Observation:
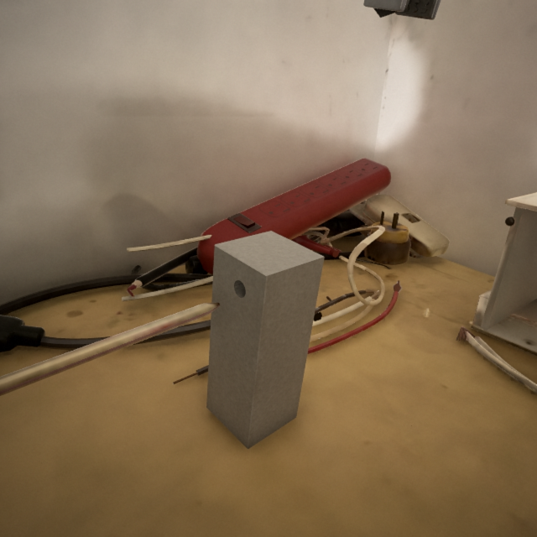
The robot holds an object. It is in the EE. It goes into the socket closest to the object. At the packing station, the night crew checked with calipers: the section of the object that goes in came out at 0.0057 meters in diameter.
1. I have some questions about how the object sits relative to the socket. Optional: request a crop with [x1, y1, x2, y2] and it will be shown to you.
[130, 250, 250, 370]
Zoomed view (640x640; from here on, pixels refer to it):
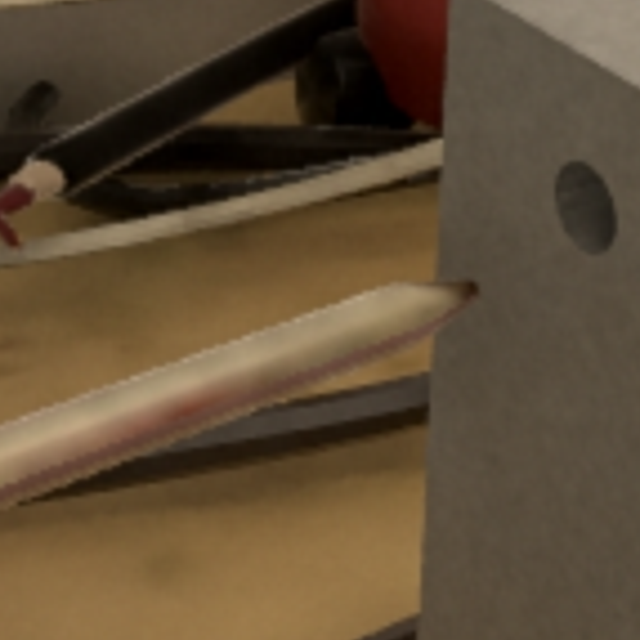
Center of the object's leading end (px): [472, 290]
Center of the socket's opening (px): [585, 208]
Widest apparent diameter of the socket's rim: 97 px
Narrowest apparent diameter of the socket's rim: 56 px
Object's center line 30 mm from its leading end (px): [185, 399]
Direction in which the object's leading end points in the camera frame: [0.66, -0.22, 0.71]
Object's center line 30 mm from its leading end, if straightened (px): [166, 398]

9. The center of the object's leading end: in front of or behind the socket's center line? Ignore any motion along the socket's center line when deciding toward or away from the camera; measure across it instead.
Behind

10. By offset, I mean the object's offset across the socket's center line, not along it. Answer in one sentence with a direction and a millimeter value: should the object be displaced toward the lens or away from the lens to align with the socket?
It should be displaced 9 mm toward the lens.

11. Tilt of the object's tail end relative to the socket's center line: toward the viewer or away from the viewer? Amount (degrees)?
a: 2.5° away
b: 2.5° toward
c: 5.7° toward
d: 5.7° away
c

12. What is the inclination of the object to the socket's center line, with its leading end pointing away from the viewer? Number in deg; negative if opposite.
+5.7
